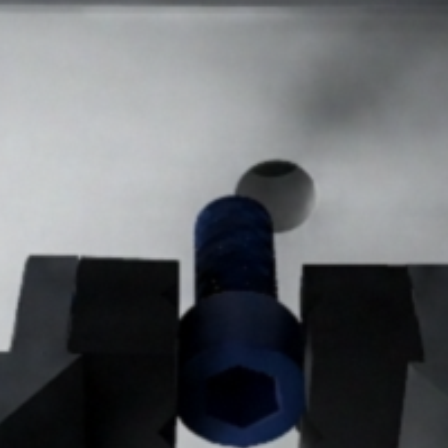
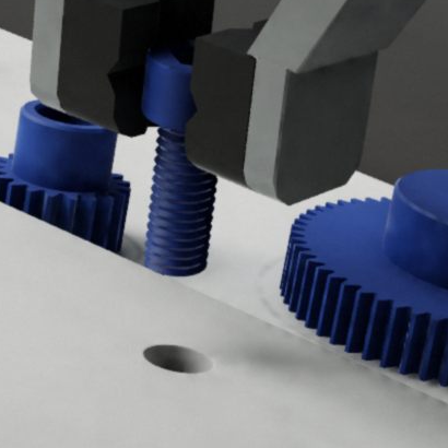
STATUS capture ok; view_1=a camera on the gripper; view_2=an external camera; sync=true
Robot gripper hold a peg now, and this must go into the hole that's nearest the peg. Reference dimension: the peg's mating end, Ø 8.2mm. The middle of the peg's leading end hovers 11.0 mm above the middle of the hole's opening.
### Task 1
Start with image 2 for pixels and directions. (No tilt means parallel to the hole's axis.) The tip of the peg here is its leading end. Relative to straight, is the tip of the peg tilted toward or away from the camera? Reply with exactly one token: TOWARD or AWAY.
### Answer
AWAY

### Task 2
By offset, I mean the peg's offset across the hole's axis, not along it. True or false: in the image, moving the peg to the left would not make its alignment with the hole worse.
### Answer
False

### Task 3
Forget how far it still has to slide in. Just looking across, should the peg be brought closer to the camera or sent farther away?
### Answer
closer

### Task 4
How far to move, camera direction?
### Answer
4.8 mm toward the camera.
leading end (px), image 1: [233, 224]
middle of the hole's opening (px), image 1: [275, 197]
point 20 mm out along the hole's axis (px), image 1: [282, 286]
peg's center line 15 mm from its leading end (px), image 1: [236, 309]
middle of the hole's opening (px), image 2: [179, 358]
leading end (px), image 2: [175, 263]
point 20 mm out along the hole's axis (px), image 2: [205, 212]
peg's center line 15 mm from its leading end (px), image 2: [187, 155]
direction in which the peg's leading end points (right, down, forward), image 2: [-0.15, 0.89, 0.43]
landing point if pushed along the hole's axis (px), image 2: [161, 341]
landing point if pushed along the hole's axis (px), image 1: [232, 179]

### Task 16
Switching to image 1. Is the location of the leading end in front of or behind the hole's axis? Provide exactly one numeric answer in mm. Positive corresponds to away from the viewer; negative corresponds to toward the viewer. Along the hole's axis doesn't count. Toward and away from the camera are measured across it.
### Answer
-2.6

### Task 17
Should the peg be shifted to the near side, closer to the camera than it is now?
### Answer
No
